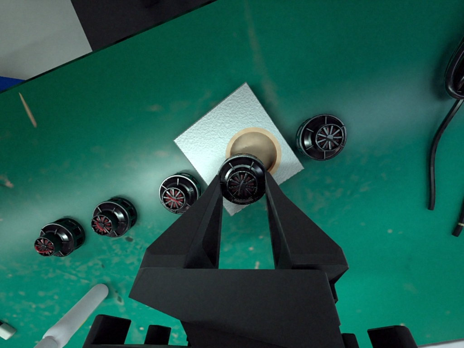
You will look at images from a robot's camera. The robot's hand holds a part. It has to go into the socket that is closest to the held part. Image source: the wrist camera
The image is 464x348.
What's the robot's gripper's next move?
Tilt the part's tail end 4° toward the top of the picture, pivoting on its leading end. Shift the part 8.4 mm right and 16.0 mm toward the top of the picture. Then guide it straight in.
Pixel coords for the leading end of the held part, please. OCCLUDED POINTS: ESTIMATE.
[242, 175]
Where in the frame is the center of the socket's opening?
[253, 155]
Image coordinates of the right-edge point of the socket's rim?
[276, 156]
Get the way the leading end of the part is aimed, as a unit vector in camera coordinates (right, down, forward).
[0.07, -0.25, 0.96]
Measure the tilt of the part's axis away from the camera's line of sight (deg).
15°
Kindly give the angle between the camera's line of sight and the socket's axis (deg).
6°
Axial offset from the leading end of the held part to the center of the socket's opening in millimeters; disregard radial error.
Hard to tell from nearly end-on: roughly 1 to 17 mm. A side view would help.
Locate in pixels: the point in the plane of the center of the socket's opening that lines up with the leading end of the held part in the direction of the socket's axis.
[242, 174]
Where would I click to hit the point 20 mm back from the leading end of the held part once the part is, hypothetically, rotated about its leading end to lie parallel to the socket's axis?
[242, 181]
